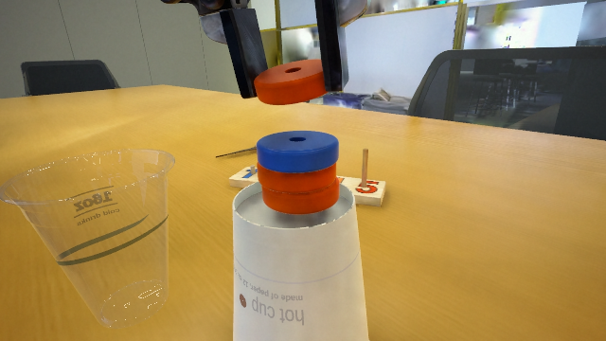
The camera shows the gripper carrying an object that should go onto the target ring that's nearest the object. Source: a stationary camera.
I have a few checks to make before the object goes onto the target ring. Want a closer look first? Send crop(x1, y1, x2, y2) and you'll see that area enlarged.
crop(220, 70, 350, 200)
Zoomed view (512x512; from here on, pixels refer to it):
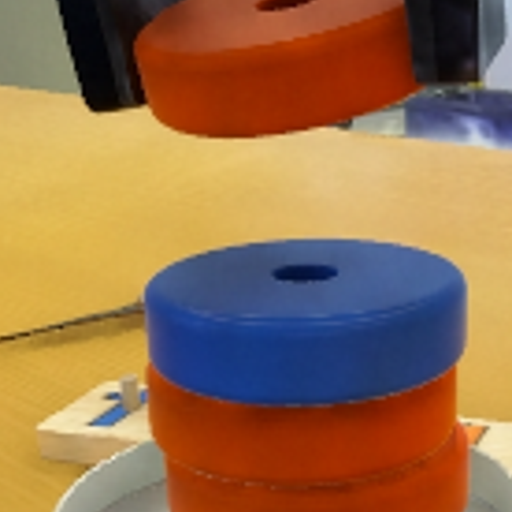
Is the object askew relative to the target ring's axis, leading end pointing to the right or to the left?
Right
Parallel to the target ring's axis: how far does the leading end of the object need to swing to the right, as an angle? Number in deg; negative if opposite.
-9
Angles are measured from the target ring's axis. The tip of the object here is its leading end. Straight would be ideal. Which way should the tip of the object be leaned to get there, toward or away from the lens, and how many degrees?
Toward the lens, 11°
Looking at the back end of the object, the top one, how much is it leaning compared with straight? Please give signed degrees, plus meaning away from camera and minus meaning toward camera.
-11°
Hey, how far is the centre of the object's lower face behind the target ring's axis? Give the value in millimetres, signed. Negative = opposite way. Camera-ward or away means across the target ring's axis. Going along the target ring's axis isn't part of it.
13
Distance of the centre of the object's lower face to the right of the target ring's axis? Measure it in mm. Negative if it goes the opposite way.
1
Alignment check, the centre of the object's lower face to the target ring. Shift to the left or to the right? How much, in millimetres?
Left, 1 mm
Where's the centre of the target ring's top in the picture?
(304, 272)
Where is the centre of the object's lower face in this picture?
(304, 82)
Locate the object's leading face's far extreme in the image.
(297, 41)
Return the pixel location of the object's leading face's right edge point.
(457, 52)
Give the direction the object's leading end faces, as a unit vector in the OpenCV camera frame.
[0.19, 0.84, 0.52]
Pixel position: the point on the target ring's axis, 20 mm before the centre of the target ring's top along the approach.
(297, 94)
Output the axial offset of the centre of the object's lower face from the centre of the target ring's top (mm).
20 mm
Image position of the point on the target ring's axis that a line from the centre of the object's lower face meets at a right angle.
(297, 96)
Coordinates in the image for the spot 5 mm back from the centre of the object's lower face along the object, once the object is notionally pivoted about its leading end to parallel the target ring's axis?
(302, 39)
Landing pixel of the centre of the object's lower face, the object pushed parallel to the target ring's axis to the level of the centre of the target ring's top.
(310, 244)
